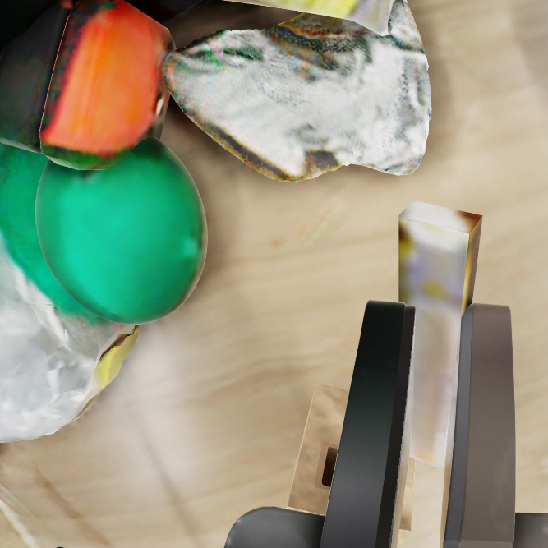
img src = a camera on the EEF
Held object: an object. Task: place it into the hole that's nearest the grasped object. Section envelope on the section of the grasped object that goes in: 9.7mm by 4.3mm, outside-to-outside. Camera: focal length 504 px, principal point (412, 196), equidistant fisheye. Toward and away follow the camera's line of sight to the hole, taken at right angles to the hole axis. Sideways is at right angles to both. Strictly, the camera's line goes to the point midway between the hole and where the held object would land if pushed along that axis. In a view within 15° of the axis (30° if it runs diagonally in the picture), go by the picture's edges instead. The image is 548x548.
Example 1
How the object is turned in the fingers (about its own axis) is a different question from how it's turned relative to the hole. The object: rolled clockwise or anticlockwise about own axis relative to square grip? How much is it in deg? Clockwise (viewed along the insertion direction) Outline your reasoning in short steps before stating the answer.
Across its leading end, its midline runs from (403, 445) to (445, 463)
Square in the fingers, that would run from (400, 453) to (447, 455)
So it's rolled about 22° clockwise
Answer: 22 deg clockwise
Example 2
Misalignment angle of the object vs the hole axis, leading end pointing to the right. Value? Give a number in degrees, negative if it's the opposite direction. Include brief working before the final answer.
Leading end at (424, 454)
50 mm back along its center line: (434, 260)
If it were straight, that would be at (528, 270)
The difference has a component of 90.1 px to the left
At about 7.57 px/mm, that's 90.1 / 7.57 = 11.9 mm
Its back end leans asin(11.9 / 50) = 14° that way, so its leading end points to the right
Answer: 14
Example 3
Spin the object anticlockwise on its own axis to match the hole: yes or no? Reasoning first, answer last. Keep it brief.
Across its leading end, its midline runs from (403, 445) to (445, 463)
Matched to the hole, that would run from (400, 453) to (447, 455)
So it's rolled about 23° clockwise
Answer: yes
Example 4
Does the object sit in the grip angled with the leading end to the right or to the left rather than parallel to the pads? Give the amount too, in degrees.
0 deg
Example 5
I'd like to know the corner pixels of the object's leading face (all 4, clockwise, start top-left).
(408, 438), (450, 455), (441, 471), (398, 453)
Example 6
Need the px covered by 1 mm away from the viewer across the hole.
3.9
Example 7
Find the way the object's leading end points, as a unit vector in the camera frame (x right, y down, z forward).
[-0.01, 0.86, 0.52]
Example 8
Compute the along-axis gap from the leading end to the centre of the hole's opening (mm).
13.3
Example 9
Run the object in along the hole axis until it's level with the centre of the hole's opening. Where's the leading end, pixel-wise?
(407, 482)
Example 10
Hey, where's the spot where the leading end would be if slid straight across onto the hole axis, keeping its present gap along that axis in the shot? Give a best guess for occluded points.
(372, 444)
